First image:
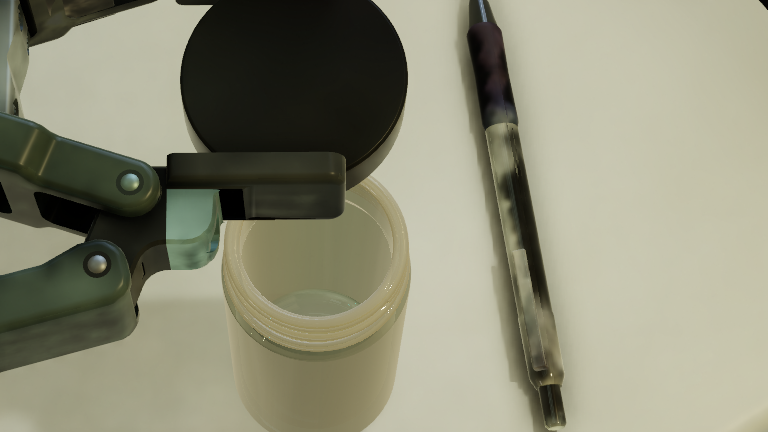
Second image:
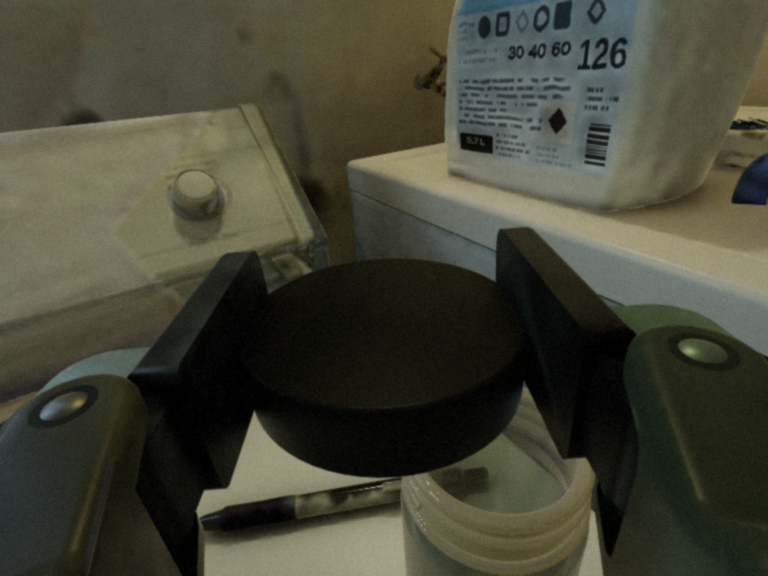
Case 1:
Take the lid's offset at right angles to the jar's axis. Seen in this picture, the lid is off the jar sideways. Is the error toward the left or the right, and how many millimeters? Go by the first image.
Toward the left, 5 mm
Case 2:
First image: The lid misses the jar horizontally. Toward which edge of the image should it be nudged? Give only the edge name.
right
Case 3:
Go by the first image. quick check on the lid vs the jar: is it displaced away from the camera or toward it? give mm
away from the camera, 24 mm
